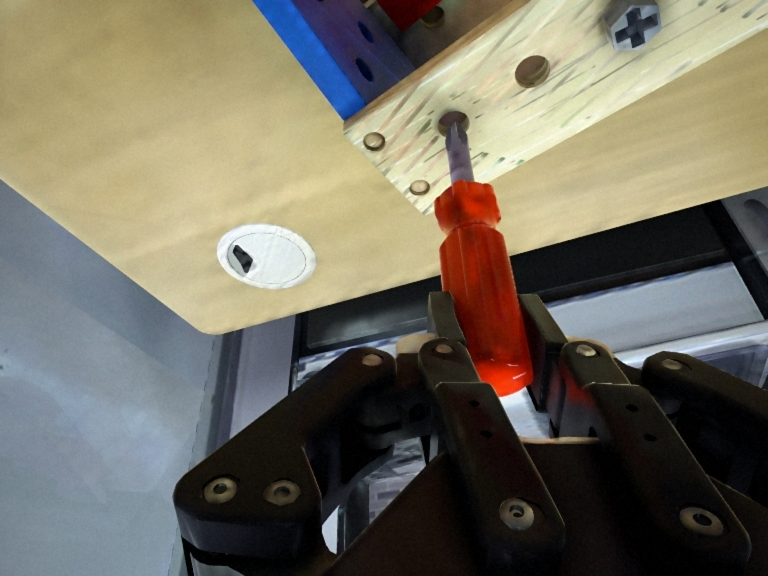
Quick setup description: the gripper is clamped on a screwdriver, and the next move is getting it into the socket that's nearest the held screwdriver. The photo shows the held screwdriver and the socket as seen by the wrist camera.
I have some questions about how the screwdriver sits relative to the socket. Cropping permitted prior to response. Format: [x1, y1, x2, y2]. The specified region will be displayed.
[410, 90, 520, 200]
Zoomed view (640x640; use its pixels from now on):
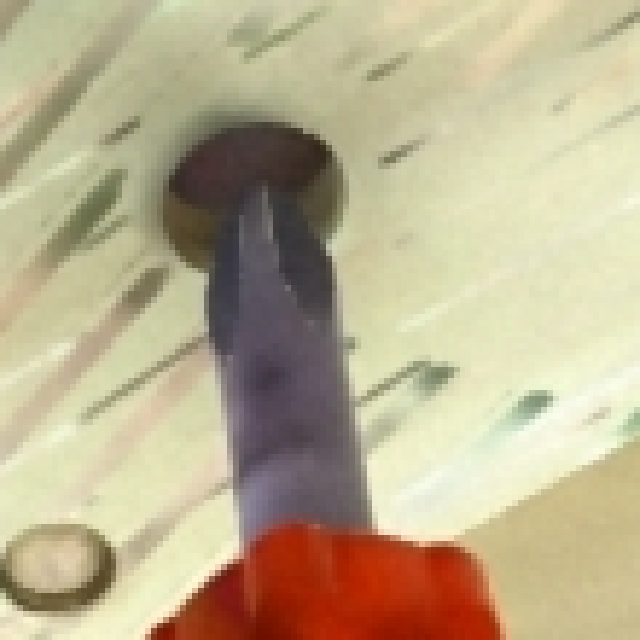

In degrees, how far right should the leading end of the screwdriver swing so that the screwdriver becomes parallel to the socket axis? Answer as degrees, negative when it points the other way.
-1

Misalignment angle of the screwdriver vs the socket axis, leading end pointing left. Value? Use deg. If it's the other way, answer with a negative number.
-1

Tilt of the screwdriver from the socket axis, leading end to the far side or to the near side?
far side

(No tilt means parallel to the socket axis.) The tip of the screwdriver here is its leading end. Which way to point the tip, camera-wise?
Toward the camera.

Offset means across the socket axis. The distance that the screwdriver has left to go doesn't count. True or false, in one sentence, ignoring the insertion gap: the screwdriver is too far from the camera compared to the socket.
False, it is not too far from the camera.

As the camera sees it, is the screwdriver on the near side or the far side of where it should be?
the near side
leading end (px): (258, 205)
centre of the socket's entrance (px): (255, 204)
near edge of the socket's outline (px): (241, 126)
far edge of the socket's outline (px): (268, 279)
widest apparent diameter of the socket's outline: 186 px
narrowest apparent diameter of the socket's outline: 152 px
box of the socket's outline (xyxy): [164, 124, 347, 281]
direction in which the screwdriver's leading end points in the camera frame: [0.01, -0.76, 0.65]
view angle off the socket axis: 36°
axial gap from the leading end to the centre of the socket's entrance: 5.1 mm
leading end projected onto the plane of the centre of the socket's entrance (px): (252, 167)
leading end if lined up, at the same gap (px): (261, 242)
